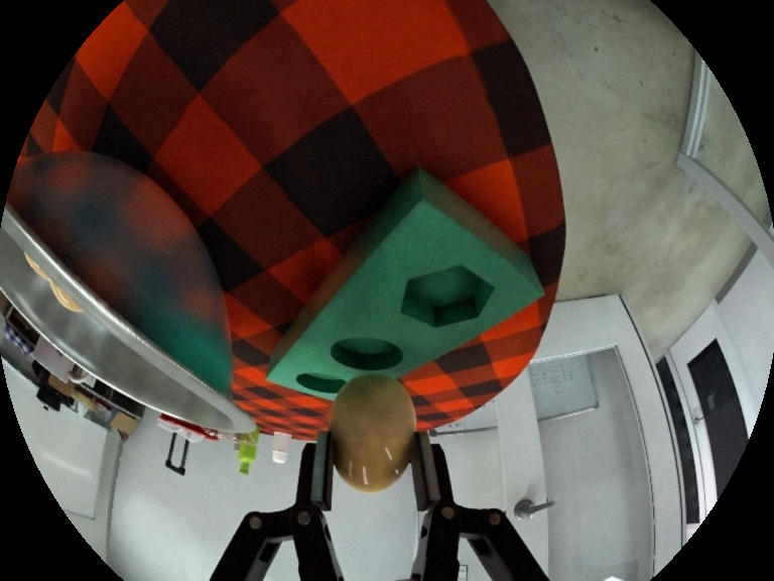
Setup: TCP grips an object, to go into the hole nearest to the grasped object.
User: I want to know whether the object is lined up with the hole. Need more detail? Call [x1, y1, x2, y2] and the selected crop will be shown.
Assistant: [250, 260, 490, 500]
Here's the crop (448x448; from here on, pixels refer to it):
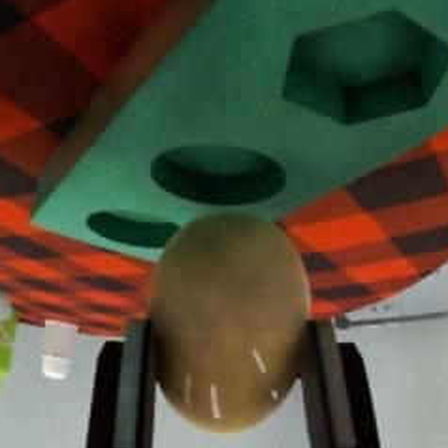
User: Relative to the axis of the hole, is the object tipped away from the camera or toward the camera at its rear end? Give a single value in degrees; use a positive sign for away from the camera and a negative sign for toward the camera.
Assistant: 19
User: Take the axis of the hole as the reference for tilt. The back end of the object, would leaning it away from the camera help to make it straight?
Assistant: No
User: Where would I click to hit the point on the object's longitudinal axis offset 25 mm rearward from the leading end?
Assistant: (229, 297)
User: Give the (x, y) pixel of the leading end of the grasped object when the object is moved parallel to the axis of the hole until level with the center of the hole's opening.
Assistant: (237, 179)
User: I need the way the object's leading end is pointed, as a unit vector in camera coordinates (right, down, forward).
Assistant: [0.06, -0.93, 0.36]
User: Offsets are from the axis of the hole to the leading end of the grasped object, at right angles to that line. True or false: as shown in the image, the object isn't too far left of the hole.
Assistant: True
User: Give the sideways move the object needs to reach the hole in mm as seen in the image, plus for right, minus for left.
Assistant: -5.6 mm
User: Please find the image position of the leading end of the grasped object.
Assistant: (235, 209)
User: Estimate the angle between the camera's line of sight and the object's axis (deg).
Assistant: 86
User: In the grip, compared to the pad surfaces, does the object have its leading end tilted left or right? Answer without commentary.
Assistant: right
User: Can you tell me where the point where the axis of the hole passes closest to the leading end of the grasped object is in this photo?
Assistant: (215, 208)
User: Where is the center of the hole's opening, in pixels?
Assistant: (217, 178)
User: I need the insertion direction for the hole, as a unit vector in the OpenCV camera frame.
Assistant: [0.03, -0.76, 0.65]
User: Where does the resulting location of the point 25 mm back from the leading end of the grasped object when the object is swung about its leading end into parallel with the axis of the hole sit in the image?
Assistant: (230, 295)
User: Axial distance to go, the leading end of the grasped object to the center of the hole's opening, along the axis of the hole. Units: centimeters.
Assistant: 0.96 cm
